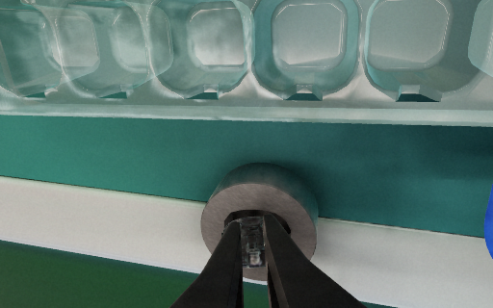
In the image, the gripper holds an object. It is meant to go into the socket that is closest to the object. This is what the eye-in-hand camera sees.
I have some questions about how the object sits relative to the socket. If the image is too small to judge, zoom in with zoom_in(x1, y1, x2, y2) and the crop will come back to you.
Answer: zoom_in(180, 178, 310, 308)
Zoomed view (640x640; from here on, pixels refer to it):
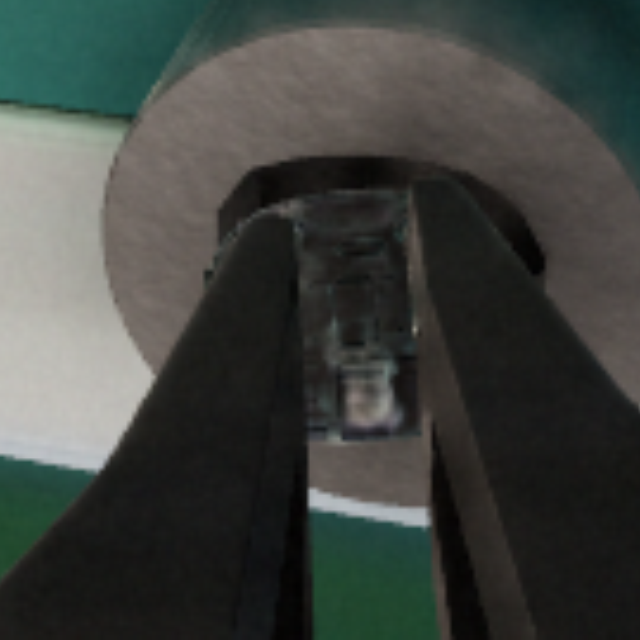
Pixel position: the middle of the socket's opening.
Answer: (376, 281)
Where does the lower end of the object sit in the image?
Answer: (360, 315)
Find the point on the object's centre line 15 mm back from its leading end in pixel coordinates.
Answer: (368, 426)
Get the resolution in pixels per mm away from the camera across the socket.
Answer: 10.4
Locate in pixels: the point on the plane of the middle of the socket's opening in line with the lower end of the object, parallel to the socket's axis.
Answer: (371, 283)
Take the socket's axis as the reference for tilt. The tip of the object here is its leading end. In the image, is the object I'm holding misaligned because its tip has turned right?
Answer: No
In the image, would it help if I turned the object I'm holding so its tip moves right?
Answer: Yes
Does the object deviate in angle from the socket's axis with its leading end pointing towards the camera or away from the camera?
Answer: away
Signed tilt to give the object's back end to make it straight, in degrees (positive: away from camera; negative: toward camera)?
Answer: +12°
